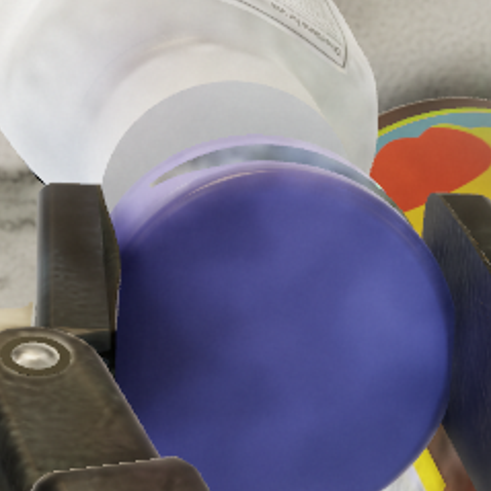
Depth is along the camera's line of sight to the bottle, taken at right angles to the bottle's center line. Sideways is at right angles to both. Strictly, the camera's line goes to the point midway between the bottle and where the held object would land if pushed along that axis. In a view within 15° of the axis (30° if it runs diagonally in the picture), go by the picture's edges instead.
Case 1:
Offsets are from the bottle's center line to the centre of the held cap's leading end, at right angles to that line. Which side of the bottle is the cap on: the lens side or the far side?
the lens side
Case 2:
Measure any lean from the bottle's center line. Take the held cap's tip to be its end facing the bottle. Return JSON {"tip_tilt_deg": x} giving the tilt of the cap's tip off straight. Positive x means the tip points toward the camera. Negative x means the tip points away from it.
{"tip_tilt_deg": -7}
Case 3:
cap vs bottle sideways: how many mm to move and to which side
2 mm, right
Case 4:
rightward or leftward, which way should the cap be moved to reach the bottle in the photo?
rightward
